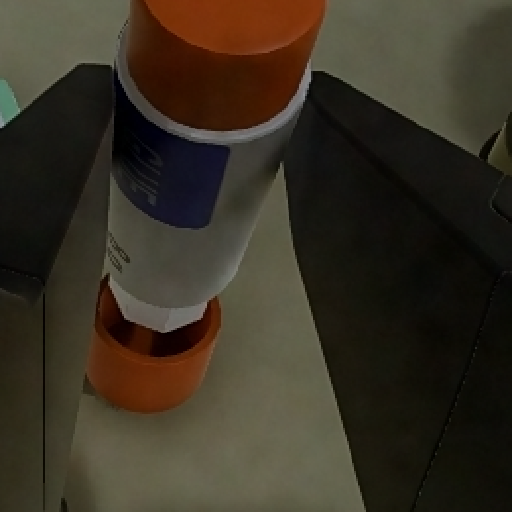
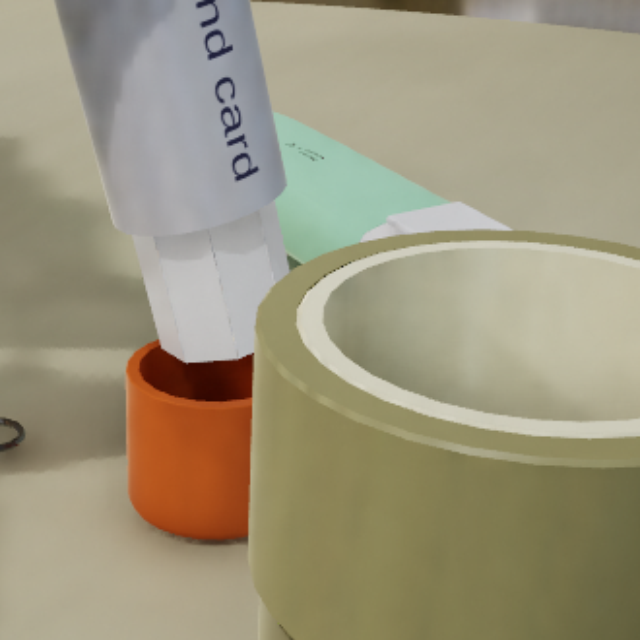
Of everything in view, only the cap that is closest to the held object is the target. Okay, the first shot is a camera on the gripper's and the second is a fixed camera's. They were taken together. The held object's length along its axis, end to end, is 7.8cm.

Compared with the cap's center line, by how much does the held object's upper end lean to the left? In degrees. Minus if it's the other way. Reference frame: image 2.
13

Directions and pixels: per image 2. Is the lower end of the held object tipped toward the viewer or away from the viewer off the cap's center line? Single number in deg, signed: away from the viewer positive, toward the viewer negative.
-1

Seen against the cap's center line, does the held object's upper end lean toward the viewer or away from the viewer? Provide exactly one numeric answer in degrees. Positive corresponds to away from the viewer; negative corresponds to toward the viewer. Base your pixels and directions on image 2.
1

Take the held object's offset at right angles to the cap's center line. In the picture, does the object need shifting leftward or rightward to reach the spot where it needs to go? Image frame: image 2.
It needs shifting leftward.

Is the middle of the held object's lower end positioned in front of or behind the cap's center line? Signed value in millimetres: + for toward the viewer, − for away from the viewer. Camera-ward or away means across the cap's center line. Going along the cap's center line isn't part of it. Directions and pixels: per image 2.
0.3

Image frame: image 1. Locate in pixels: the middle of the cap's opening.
(155, 310)

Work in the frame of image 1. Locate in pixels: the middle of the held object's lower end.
(162, 284)

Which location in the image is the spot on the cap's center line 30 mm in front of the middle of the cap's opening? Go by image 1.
(180, 196)

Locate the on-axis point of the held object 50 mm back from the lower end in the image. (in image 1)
(198, 129)

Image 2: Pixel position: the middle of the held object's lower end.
(230, 331)

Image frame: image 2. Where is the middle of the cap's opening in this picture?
(213, 367)

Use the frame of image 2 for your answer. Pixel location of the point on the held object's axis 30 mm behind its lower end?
(172, 88)

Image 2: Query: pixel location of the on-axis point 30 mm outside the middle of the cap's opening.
(216, 126)

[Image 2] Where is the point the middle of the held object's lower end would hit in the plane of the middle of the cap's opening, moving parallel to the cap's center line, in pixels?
(229, 368)

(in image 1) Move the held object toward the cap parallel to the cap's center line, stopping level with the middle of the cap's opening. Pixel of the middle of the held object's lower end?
(158, 300)

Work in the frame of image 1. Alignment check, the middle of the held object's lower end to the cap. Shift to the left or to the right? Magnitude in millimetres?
left, 0.1 mm

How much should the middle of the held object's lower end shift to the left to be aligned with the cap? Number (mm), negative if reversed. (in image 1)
0.1
